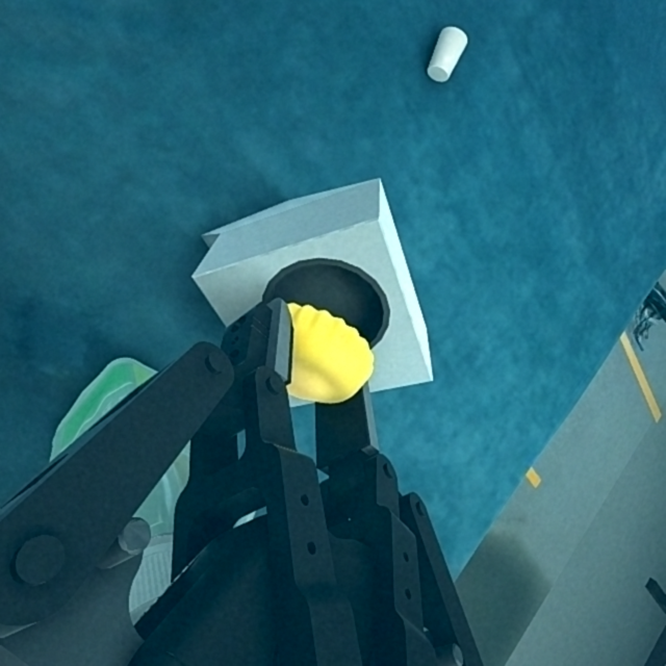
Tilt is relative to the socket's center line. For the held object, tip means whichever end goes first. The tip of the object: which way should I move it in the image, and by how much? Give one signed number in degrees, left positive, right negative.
13°

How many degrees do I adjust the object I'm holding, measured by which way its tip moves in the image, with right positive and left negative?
-13°

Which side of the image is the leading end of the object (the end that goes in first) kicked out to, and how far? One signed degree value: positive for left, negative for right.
-13°

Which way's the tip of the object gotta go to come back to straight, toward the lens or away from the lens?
Away

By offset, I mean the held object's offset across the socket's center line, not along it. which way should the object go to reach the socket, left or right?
right
